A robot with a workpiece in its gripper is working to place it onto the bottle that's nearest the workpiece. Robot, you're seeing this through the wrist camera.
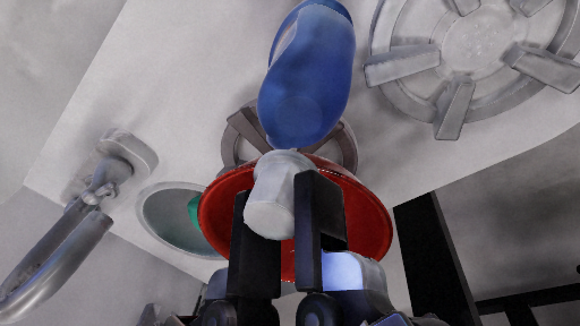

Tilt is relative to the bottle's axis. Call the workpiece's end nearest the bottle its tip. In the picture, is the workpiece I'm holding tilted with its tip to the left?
No
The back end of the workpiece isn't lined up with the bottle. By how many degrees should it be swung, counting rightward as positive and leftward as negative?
+8°
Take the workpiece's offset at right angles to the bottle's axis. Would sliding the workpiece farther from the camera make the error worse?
Yes
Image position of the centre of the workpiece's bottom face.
(288, 176)
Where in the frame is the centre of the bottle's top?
(297, 119)
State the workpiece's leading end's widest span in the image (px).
67 px
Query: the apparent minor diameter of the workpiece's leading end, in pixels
49 px
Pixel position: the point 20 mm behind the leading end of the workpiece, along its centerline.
(273, 213)
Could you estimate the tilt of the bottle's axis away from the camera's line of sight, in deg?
32°
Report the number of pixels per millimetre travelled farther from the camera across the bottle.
1.8
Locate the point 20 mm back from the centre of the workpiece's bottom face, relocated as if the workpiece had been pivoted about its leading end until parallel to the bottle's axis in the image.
(280, 216)
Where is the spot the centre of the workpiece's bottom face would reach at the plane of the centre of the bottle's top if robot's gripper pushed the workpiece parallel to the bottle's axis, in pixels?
(297, 128)
